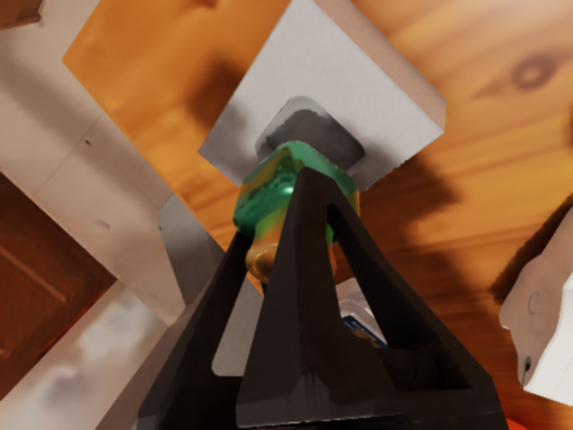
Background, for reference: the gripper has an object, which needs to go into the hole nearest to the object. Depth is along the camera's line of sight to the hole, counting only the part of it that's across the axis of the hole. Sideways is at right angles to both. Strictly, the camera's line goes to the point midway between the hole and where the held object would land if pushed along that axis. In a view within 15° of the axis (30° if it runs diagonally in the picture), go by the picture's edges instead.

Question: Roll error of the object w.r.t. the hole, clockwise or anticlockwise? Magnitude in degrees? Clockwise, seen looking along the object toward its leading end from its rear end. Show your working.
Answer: Across its leading end, its midline runs from (261, 159) to (331, 206)
Matched to the hole, that would run from (258, 162) to (334, 204)
So it's rolled about 6° clockwise
Final answer: 6 deg clockwise
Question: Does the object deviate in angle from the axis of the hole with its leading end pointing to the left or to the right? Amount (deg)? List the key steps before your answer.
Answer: Leading end at (298, 184)
10 mm back along its center line: (296, 202)
If it were straight, that would be at (290, 198)
The difference has a component of 7.9 px to the right
At about 2.48 px/mm, that's 7.9 / 2.48 = 3.2 mm
Its rear end leans asin(3.2 / 10) = 19° that way, so its leading end points to the left
Final answer: 19 deg left
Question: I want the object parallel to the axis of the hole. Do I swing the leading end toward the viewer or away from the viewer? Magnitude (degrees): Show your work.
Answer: Leading end at (298, 184)
10 mm back along its center line: (296, 202)
If it were straight, that would be at (290, 198)
The difference has a component of 1.1 px away from the viewer
At about 1.85 px/mm, that's 1.1 / 1.85 = 0.6 mm
Its rear end leans asin(0.6 / 10) = 3° that way, so its leading end points toward the viewer
Final answer: 3 deg away
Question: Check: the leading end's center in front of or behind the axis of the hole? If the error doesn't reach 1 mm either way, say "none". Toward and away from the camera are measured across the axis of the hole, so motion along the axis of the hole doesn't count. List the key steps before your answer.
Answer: Leading end at (298, 184), hole at (307, 153)
Gap along the axis ≈ 14.5 mm
Pushed straight in, it lands at (309, 167)
Its miss has a component of 10.6 px away from the viewer
Scale that way ≈ 1.86 px/mm
Offset = 10.6 / 1.86 = 5.7 mm
Final answer: Behind
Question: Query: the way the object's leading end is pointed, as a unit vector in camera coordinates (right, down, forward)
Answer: [0.10, -0.78, 0.62]
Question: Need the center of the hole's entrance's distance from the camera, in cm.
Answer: 15.3 cm
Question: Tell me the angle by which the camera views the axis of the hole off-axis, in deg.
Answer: 34
